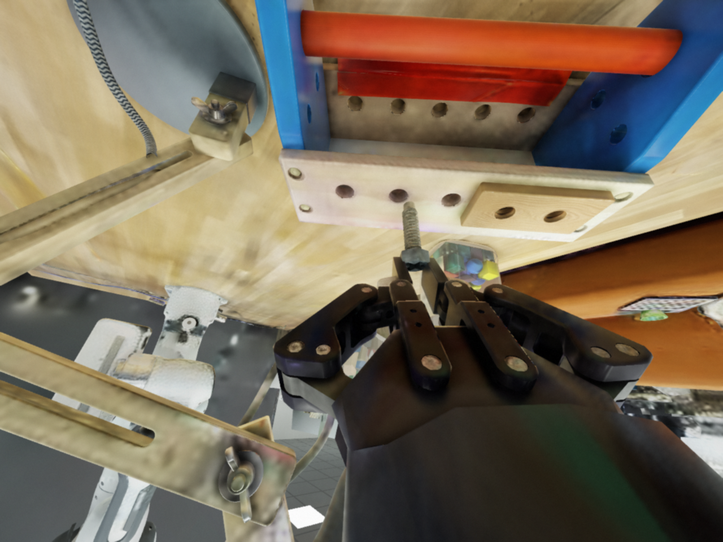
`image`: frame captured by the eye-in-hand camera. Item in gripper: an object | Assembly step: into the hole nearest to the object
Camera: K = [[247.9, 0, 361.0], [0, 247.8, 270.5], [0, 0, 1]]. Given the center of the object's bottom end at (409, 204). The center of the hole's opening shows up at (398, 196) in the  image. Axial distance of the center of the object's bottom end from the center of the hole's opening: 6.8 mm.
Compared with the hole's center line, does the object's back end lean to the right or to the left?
Right
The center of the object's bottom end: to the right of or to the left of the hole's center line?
Right
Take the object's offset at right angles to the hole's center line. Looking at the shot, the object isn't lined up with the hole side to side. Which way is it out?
Right
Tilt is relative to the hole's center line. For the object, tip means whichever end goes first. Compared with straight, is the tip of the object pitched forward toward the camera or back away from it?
The tip is pitched forward toward the camera.
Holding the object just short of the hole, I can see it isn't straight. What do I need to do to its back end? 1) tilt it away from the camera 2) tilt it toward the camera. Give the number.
2
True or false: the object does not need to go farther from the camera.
True
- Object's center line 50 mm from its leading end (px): (414, 265)
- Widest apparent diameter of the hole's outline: 19 px
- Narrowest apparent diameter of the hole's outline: 13 px
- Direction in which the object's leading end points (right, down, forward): [0.00, -0.92, 0.40]
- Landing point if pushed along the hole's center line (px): (408, 197)
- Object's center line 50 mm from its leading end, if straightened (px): (409, 263)
